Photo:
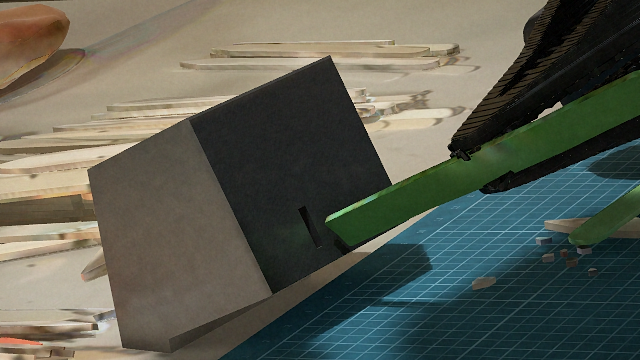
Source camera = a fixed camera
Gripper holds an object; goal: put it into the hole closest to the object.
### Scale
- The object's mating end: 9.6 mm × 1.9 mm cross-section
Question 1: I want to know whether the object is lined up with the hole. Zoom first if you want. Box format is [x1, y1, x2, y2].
[250, 140, 470, 360]
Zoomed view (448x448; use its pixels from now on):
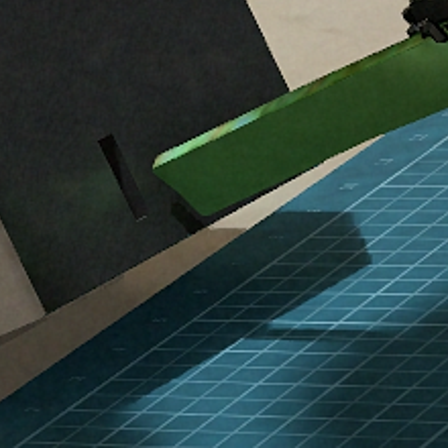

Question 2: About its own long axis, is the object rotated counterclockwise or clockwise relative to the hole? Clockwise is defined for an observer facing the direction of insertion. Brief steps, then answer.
Across its leading end, its midline runs from [149, 164] to [206, 211]
Matched to the hole, that would run from [159, 152] to [195, 224]
So it's rolled about 33° counterclockwise
=> Counterclockwise

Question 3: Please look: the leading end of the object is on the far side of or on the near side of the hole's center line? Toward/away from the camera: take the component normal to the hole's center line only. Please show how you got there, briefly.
Leading end at [177, 188], hole at [124, 177]
Gap along the axis ≈ 1.6 mm
Pushed straight in, it lands at [168, 192]
Its miss has a component of 34.8 px to the far side
Scale that way ≈ 5.87 px/mm
Offset = 34.8 / 5.87 = 5.9 mm
=> Far side

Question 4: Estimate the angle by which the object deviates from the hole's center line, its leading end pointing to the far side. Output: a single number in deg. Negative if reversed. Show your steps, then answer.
Leading end at [177, 188]
30 mm back along its center line: [354, 106]
If it were straight, that would be at [358, 109]
The difference has a component of 1.9 px to the near side
At about 5.77 px/mm, that's 1.9 / 5.77 = 0.3 mm
Its tail end leans asin(0.3 / 30) = 1° that way, so its leading end points to the far side
=> +1

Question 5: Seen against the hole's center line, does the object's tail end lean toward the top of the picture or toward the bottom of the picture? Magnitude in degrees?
1° up

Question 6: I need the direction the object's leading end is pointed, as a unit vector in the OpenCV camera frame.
[-0.65, 0.32, 0.68]

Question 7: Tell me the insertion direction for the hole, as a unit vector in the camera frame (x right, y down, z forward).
[-0.67, 0.31, 0.68]

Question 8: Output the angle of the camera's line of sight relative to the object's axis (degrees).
47

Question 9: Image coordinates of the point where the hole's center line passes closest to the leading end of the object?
[133, 173]

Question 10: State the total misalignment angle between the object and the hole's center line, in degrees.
1
